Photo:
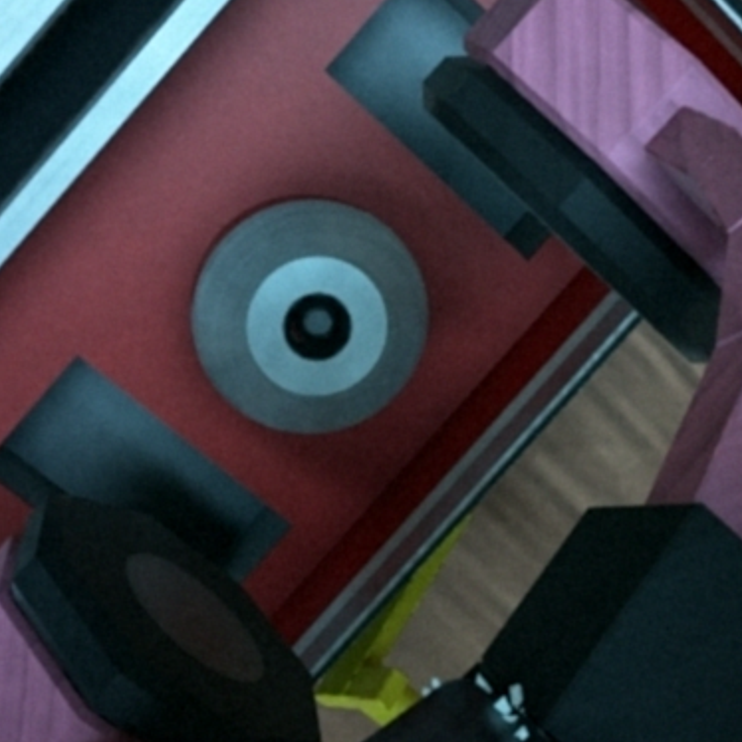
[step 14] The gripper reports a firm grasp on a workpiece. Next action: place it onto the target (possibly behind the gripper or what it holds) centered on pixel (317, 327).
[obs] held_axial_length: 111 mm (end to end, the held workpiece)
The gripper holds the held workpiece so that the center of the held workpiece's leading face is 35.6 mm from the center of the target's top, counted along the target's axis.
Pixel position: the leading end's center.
(352, 375)

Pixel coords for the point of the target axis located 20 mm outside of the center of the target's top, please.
(335, 353)

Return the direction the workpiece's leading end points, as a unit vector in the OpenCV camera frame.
[-0.16, -0.35, 0.92]

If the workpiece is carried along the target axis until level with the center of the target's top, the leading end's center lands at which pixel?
(318, 325)

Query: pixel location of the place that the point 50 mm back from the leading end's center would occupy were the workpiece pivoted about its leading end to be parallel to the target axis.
(426, 483)

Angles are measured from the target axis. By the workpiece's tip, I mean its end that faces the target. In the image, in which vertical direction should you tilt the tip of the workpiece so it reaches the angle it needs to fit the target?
Down

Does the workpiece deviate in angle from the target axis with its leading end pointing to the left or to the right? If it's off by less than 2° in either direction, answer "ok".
right
